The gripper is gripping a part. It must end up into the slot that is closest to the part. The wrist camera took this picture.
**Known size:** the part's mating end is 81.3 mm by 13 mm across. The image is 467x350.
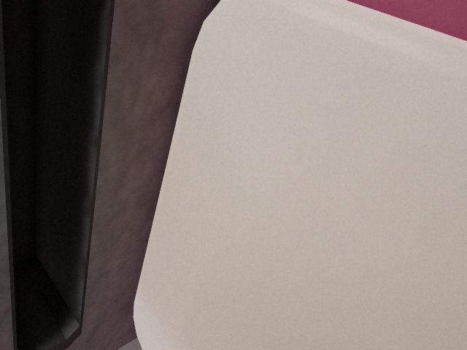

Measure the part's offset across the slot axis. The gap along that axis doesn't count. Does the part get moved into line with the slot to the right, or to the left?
left
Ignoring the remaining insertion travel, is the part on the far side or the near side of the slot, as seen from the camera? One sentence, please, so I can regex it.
It is on the far side.
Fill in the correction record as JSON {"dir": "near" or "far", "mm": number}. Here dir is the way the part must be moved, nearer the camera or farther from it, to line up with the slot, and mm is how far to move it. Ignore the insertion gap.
{"dir": "near", "mm": 7.3}
